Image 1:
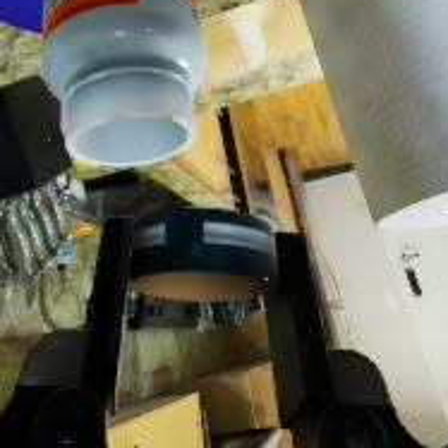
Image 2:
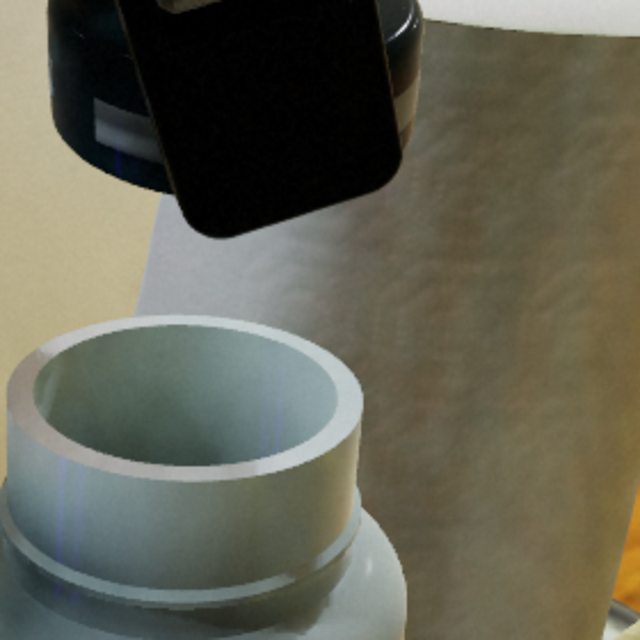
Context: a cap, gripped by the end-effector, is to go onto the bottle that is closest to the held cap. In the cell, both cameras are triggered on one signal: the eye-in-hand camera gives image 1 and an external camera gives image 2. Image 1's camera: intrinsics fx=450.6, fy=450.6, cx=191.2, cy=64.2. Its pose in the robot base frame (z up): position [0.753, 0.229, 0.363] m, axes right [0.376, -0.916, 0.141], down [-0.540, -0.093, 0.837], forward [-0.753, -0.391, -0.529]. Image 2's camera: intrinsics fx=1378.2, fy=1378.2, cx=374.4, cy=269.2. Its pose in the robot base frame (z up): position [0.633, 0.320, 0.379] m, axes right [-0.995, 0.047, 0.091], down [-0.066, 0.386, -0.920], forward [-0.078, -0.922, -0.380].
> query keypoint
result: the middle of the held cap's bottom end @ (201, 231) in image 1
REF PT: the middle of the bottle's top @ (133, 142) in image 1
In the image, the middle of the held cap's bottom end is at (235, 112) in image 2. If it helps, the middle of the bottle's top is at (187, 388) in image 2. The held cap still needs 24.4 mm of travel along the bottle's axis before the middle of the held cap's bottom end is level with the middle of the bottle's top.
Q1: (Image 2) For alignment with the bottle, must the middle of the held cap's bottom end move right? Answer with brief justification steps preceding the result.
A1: Leading end at (235, 112), bottle at (187, 388)
Gap along the axis ≈ 24.4 mm
Pushed straight on, it lands at (223, 316)
Its miss has a component of 32.3 px right
Scale that way ≈ 9.24 px/mm
Offset = 32.3 / 9.24 = 3.5 mm
So: no
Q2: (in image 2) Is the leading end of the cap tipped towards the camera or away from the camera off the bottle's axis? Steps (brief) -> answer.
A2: If it were straight, the cap would be seen about 74° from end-on
It's seen about 63° from end-on
Its tail end leans 74 - 63 = 11° towards the camera, so its leading end points away from the camera
So: away
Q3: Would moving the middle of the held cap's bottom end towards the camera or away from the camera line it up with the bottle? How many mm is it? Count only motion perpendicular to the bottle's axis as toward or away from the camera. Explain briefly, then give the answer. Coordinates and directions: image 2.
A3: Image 2: leading end at (235, 112), bottle at (187, 388)
Image 1: leading end at (201, 231), bottle at (133, 142)
Let g be the gap along the axis, d the offset away from image 2's camera, and s the offset to the right in image 2
s ≈ 3.5 mm
In image 2 it looks 29.9 mm out along the axis: 0.88 g + 0.47 d - 0.01 s = 29.9
In image 1 it looks 16.4 mm across the axis (right is positive): 0.96 d - 0.26 s = 16.4
Solving: g = 24.4 mm, d = 18.0 mm
So: towards, 18.0 mm
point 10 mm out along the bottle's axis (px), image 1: (136, 177)
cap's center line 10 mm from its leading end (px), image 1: (201, 271)
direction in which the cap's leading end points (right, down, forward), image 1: [0.03, -0.80, 0.60]
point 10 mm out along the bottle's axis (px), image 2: (191, 299)
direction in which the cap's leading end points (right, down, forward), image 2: [-0.09, 0.83, 0.55]
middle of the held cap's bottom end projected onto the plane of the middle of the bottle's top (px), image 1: (189, 147)
